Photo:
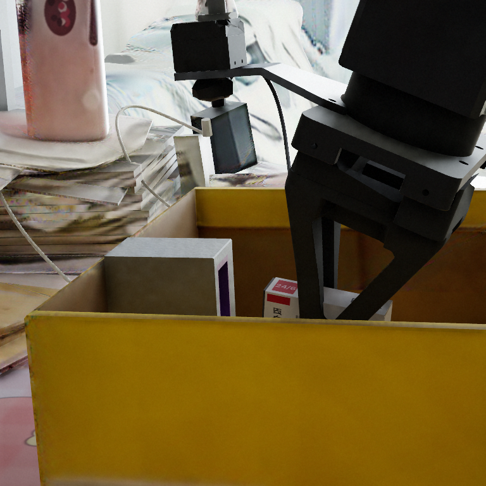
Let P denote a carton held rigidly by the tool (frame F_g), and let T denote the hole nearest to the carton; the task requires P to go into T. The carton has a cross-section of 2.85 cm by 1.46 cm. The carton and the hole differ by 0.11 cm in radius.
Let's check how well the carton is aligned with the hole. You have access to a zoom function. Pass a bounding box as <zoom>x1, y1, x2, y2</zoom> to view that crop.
<zoom>120, 220, 320, 420</zoom>
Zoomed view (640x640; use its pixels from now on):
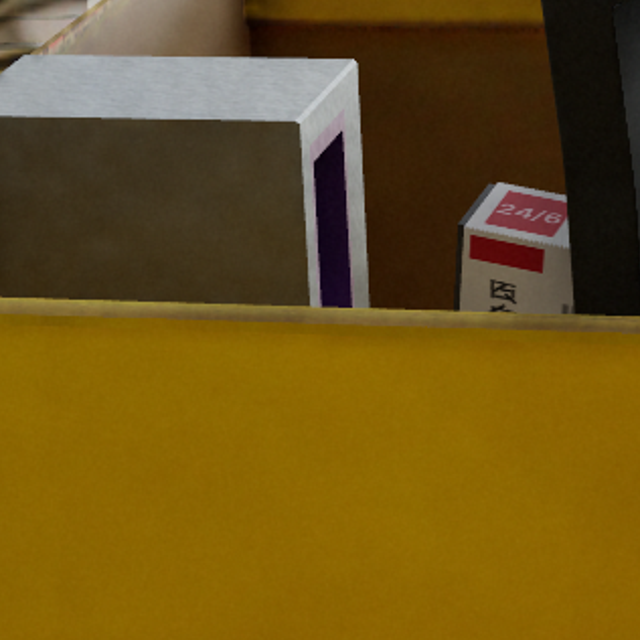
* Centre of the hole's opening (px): (333, 250)
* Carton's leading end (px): (468, 294)
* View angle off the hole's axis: 76°
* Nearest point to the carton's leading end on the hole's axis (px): (477, 254)
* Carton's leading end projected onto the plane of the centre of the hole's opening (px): (323, 290)
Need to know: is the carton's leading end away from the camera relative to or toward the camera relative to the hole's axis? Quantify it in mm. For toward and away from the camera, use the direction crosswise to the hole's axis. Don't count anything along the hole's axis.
Toward, 5 mm
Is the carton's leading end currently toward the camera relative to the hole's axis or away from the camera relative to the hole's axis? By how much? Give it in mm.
Toward, 5 mm
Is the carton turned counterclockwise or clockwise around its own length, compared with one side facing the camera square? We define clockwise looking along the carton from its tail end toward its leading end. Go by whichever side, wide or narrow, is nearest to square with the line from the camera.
Counterclockwise
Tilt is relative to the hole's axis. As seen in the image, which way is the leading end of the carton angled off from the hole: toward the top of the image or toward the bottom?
top
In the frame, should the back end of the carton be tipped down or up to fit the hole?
up
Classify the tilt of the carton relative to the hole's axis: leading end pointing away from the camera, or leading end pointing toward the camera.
Away
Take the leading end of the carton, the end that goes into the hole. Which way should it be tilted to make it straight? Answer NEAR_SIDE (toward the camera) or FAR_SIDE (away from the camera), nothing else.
NEAR_SIDE
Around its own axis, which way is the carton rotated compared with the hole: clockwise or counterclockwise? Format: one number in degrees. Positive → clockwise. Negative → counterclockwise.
-9
